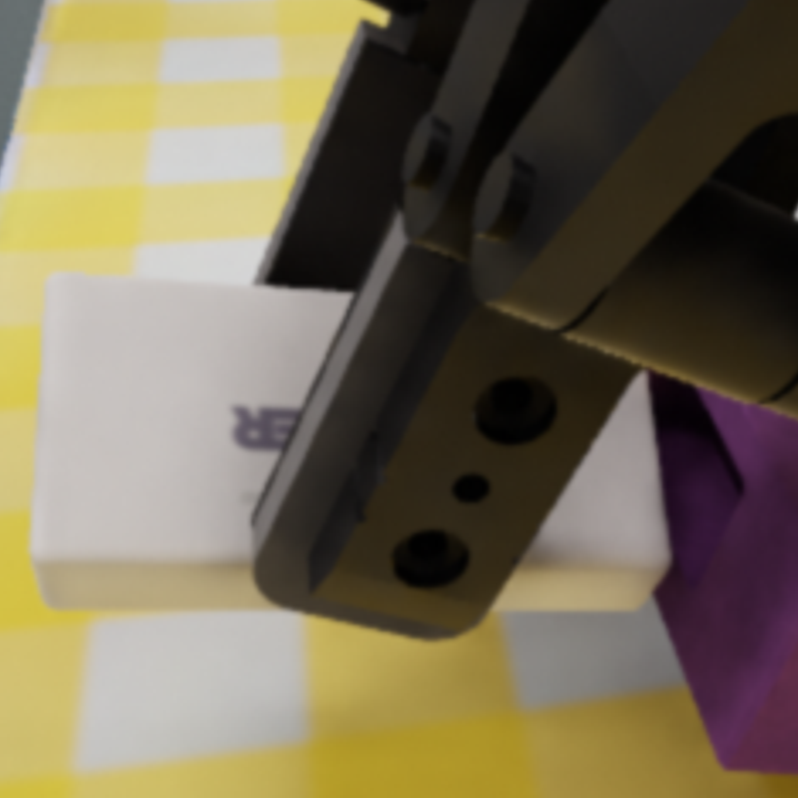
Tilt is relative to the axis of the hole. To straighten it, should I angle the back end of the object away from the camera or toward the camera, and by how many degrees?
Toward the camera, 6 degrees
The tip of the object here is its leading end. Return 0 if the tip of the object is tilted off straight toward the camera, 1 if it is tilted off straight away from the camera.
0
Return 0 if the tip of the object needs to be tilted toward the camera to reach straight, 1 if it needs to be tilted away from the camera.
1
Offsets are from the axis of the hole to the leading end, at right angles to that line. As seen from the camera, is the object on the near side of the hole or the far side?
far
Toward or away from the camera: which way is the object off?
Away from the camera
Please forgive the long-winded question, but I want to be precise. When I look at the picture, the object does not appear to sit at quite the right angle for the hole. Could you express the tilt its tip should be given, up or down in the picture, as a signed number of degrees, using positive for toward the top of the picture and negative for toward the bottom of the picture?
-7°
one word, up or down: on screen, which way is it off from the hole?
down
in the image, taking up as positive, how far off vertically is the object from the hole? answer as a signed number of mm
-1.8 mm
